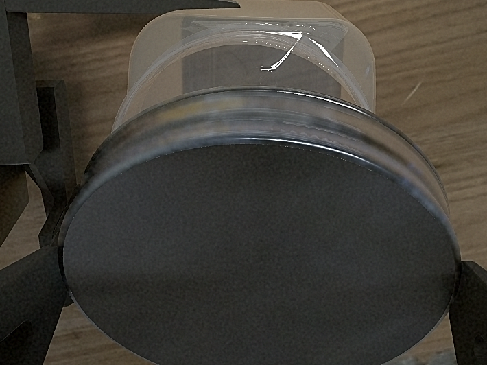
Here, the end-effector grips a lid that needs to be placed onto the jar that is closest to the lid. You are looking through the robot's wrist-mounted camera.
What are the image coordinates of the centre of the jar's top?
(245, 174)
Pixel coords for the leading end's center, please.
(264, 234)
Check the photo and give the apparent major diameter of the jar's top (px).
274 px
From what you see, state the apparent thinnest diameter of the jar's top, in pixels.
252 px
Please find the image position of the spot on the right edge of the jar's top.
(379, 189)
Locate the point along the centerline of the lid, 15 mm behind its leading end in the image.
(259, 290)
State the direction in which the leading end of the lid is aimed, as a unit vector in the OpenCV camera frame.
[0.02, -0.57, 0.82]
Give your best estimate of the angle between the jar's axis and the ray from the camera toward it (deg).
24°
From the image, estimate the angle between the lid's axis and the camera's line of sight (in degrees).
50°
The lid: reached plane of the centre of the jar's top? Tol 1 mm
No
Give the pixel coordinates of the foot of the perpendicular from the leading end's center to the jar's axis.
(237, 220)
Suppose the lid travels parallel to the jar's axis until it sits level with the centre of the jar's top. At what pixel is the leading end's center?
(268, 185)
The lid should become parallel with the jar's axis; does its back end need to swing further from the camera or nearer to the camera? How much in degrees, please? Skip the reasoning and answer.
Nearer, 20°
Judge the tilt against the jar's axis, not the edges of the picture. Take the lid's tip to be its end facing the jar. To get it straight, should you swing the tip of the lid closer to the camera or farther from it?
farther
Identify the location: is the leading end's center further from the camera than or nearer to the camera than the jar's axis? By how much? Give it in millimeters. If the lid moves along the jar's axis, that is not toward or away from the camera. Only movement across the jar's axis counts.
Further, 3 mm
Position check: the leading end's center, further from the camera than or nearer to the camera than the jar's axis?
Further
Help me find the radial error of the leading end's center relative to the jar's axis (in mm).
7 mm
